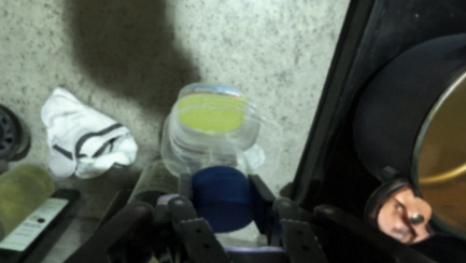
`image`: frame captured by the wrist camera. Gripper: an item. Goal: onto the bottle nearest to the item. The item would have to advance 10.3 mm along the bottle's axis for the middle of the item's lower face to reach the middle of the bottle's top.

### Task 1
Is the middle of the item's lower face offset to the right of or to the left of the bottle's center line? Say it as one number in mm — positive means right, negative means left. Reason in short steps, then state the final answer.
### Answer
Leading end at (216,184), bottle at (227,176)
Gap along the axis ≈ 10.3 mm
Pushed straight on, it lands at (215,177)
Its miss has a component of 12.0 px left
Scale that way ≈ 1.38 px/mm
Offset = 12.0 / 1.38 = 8.7 mm
Final answer: -8.7

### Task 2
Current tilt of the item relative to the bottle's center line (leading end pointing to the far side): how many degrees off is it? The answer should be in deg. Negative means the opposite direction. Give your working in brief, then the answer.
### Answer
If it were straight, the item would be seen about 29° from end-on
It's seen about 55° from end-on
Its tail end leans 55 - 29 = 26° to the far side, so its leading end points to the near side
Final answer: -26
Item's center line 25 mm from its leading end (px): (220,217)
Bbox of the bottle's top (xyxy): [203, 154, 252, 198]
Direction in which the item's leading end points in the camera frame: [-0.01, -0.71, 0.70]
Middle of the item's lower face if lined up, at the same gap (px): (229,183)
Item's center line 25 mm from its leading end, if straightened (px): (219,204)
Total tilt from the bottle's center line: 26°
